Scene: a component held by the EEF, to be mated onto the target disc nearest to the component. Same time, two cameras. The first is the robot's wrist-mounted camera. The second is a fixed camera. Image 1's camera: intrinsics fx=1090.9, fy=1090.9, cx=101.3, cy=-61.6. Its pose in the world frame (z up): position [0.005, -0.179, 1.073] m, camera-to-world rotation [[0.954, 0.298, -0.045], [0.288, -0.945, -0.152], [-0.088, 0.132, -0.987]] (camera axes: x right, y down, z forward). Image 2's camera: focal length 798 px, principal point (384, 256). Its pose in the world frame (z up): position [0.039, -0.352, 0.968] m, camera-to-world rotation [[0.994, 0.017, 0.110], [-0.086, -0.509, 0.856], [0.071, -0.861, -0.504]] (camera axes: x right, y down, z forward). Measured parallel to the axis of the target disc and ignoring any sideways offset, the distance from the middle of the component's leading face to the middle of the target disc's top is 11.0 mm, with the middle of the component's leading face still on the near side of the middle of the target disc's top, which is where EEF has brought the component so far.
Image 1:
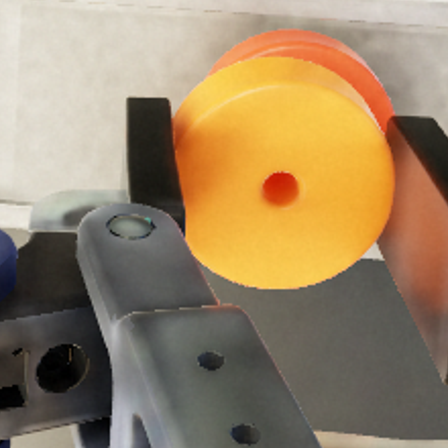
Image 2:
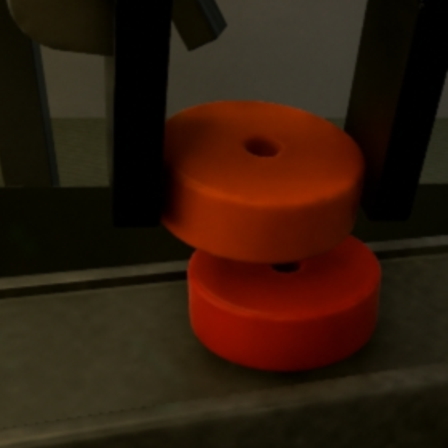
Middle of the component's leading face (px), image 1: (270, 155)
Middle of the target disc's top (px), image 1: (296, 142)
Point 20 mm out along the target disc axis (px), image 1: (307, 185)
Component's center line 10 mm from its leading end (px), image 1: (280, 185)
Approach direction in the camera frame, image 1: [0.09, -0.13, 0.99]
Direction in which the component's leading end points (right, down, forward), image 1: [0.01, -0.26, 0.97]
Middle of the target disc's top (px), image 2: (285, 261)
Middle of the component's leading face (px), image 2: (256, 205)
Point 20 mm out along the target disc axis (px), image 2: (287, 157)
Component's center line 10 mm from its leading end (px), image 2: (261, 154)
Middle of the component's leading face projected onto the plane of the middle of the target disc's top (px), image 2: (256, 261)
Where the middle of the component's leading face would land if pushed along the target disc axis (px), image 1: (266, 133)
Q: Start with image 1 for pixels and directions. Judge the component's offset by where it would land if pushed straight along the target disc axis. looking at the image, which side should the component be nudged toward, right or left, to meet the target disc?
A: right
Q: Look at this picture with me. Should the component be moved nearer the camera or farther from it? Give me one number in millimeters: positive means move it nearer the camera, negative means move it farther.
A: -2.5 mm
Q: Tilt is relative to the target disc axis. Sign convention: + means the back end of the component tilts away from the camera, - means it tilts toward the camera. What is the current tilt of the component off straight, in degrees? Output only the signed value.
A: +8
